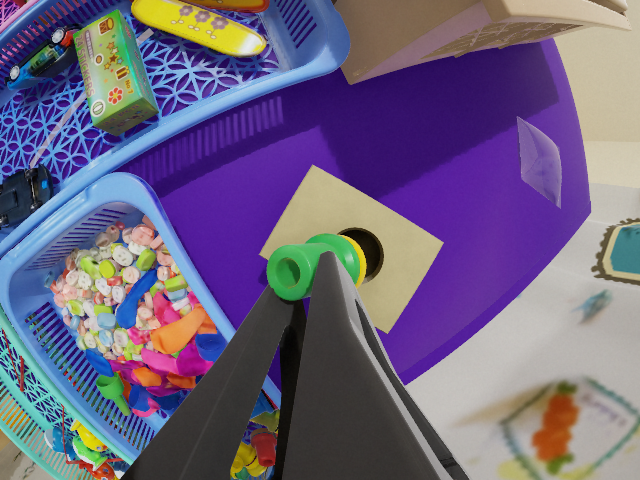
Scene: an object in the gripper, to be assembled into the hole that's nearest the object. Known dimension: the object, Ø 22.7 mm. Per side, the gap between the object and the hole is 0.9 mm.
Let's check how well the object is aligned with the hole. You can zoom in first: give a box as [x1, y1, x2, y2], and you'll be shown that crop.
[270, 180, 440, 350]
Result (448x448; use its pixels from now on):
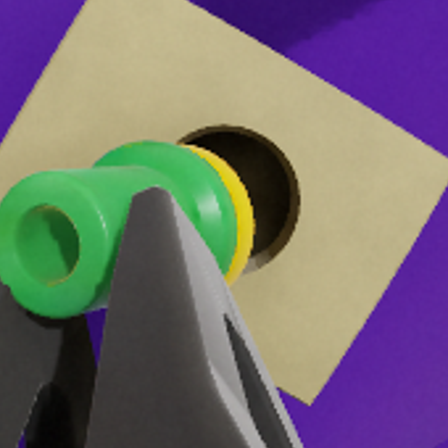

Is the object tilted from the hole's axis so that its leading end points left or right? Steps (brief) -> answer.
Leading end at (178, 225)
30 mm back along its center line: (52, 244)
If it were straight, that would be at (157, 246)
The difference has a component of 108.8 px left
At about 9.82 px/mm, that's 108.8 / 9.82 = 11.1 mm
Its rear end leans asin(11.1 / 30) = 22° that way, so its leading end points right
Final answer: right

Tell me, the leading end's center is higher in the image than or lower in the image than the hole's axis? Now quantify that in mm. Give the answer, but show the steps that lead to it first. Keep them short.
Leading end at (178, 225), hole at (224, 201)
Gap along the axis ≈ 17.9 mm
Pushed straight in, it lands at (185, 217)
Its miss has a component of 16.3 px toward the bottom of the picture
Scale that way ≈ 6.19 px/mm
Offset = 16.3 / 6.19 = 2.6 mm
Final answer: lower, 2.6 mm
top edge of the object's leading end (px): (178, 143)
